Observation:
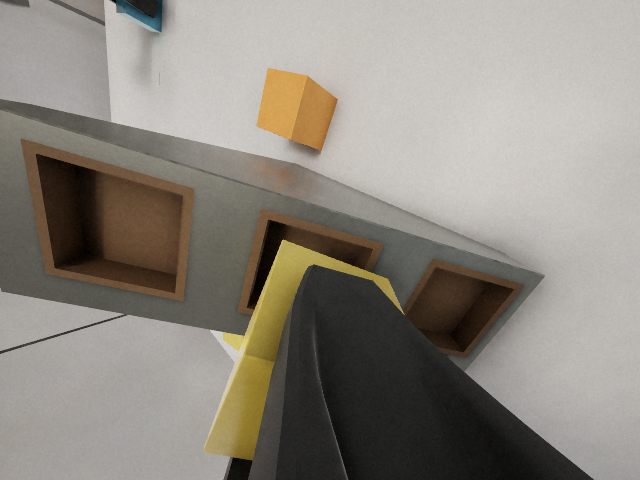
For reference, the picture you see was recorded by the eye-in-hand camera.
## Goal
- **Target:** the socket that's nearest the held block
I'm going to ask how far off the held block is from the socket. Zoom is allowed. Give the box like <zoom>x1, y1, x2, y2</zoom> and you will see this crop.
<zoom>170, 160, 450, 440</zoom>
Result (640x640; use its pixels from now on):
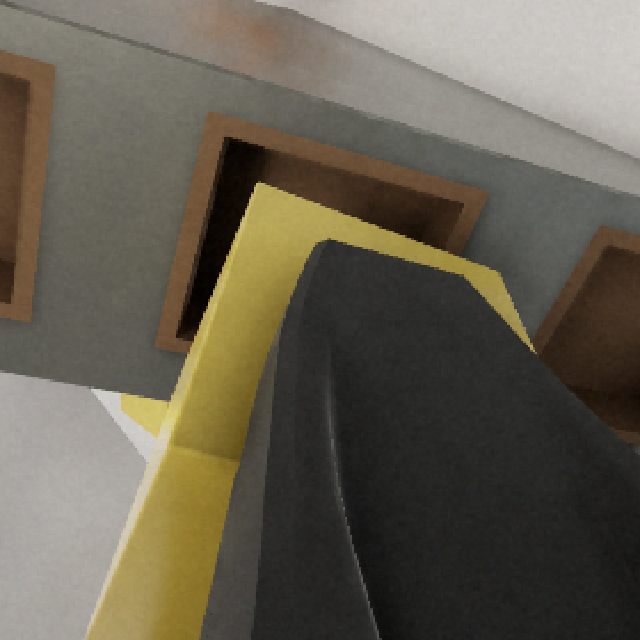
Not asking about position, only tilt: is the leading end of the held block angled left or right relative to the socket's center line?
right
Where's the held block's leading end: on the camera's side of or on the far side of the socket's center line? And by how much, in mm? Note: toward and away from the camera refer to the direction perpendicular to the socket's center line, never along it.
far side, 0.5 mm
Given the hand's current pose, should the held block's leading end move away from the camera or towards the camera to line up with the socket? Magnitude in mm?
towards, 0.5 mm
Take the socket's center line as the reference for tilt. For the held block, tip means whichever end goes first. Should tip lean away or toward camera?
away
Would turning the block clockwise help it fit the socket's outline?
No.
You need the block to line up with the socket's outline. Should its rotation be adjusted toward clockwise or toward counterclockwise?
It should be adjusted toward counterclockwise.
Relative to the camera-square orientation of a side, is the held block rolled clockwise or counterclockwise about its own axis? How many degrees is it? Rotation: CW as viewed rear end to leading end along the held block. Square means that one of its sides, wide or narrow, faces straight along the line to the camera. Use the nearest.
clockwise, 22°
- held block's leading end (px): (332, 319)
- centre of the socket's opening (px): (313, 273)
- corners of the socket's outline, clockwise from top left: (224, 135), (465, 203), (382, 380), (175, 337)
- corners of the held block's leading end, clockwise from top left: (257, 180), (499, 271), (387, 422), (184, 363)
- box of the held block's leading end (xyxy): [184, 180, 499, 422]
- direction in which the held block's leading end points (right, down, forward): [0.00, -0.46, 0.89]
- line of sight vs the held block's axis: 44°
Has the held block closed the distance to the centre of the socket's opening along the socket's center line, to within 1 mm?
no
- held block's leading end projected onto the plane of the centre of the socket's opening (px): (330, 275)
